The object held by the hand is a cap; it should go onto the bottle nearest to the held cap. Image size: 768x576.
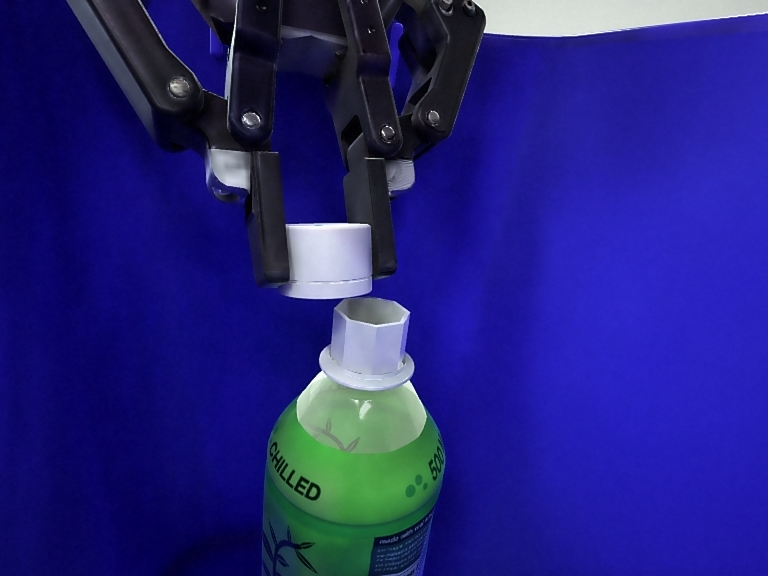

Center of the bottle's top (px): (372, 310)
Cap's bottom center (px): (325, 290)
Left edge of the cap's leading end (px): (278, 290)
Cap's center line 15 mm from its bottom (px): (324, 243)
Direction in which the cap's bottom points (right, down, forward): [0.00, 0.99, 0.17]
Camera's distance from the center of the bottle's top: 14.0 cm
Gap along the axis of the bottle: 5.3 mm
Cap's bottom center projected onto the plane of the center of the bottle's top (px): (324, 305)
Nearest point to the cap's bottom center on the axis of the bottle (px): (374, 295)

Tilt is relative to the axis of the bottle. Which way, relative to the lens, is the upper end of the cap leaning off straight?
Away from the lens

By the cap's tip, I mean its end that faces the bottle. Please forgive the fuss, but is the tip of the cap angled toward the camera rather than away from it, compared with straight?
Yes

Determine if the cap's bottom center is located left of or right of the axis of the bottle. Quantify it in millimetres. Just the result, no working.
Left, 15.6 mm

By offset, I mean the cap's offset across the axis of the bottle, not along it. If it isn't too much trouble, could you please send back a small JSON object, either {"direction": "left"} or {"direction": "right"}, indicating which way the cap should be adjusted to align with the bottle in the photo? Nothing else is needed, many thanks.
{"direction": "right"}

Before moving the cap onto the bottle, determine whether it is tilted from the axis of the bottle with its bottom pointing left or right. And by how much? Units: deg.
Right, 6°

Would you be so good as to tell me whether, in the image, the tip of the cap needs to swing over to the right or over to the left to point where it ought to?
It needs to swing 6° over to the left.

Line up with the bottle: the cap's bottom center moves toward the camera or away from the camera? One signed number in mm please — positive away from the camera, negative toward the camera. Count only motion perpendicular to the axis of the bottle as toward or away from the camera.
-0.8

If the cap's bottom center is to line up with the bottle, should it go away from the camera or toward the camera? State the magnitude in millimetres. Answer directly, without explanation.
Toward, 0.8 mm
